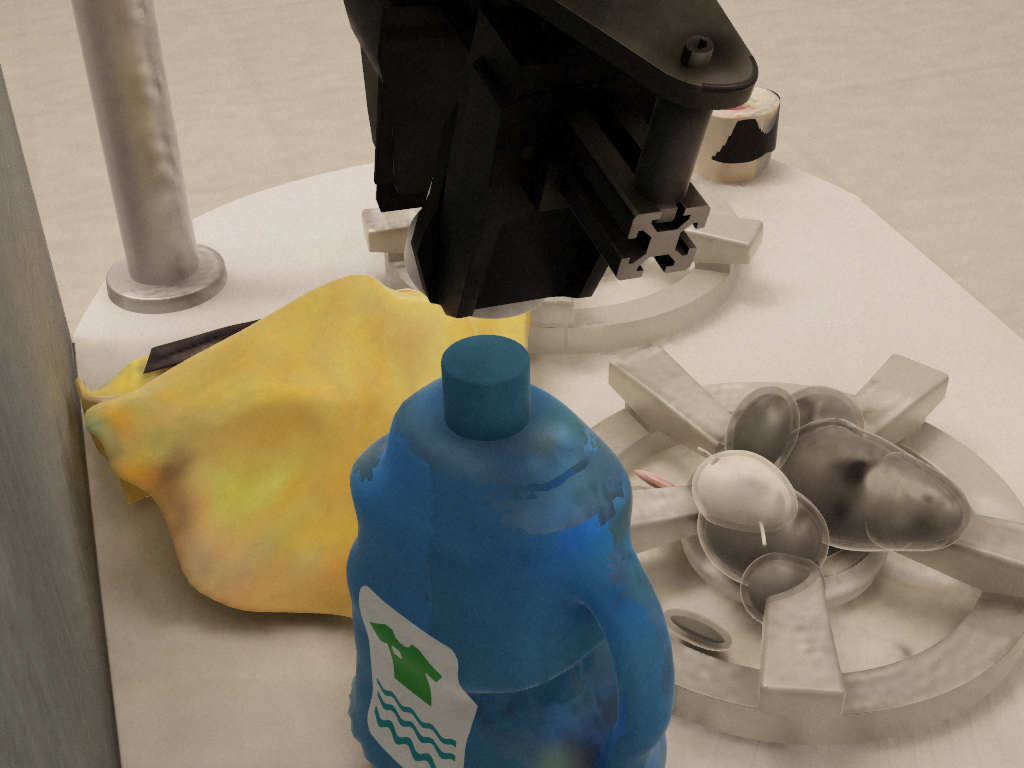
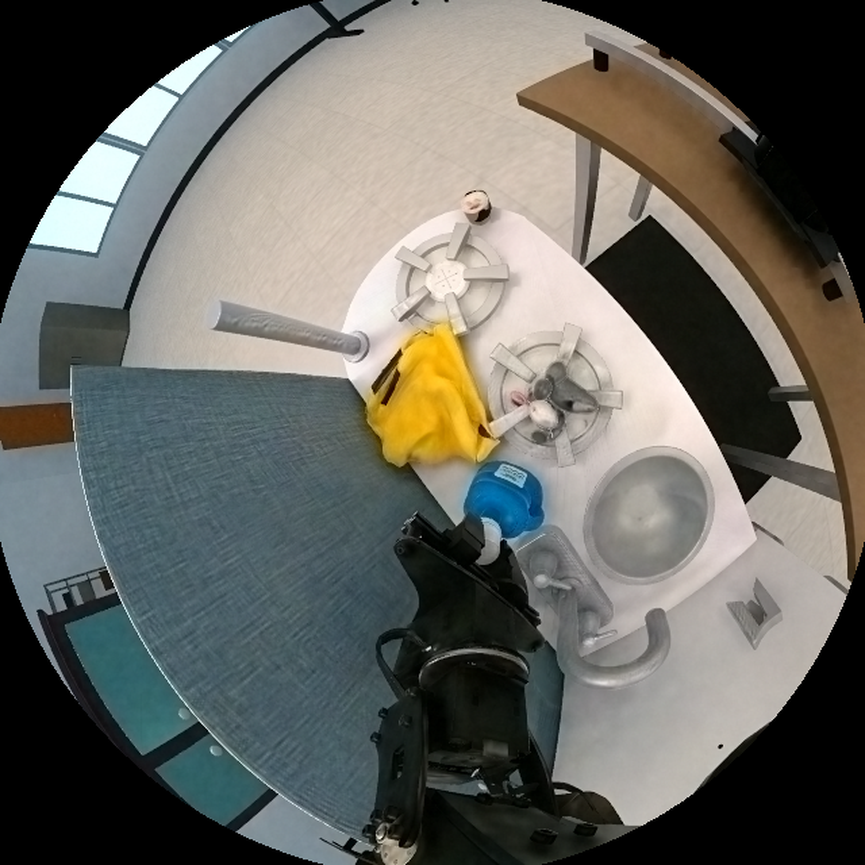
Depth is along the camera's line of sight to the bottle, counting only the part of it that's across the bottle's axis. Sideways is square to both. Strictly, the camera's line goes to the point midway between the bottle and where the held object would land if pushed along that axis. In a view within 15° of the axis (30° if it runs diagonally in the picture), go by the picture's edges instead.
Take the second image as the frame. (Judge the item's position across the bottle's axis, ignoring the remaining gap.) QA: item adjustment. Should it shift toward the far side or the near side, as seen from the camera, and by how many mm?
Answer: Near side, 0.9 mm
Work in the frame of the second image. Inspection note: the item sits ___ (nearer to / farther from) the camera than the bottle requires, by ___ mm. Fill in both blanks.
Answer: Farther from, 0.9 mm
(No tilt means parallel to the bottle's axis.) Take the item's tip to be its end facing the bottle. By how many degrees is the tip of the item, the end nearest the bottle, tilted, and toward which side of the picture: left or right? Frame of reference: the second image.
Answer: 16° to the left
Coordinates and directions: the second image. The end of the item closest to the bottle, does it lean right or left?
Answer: It leans left.
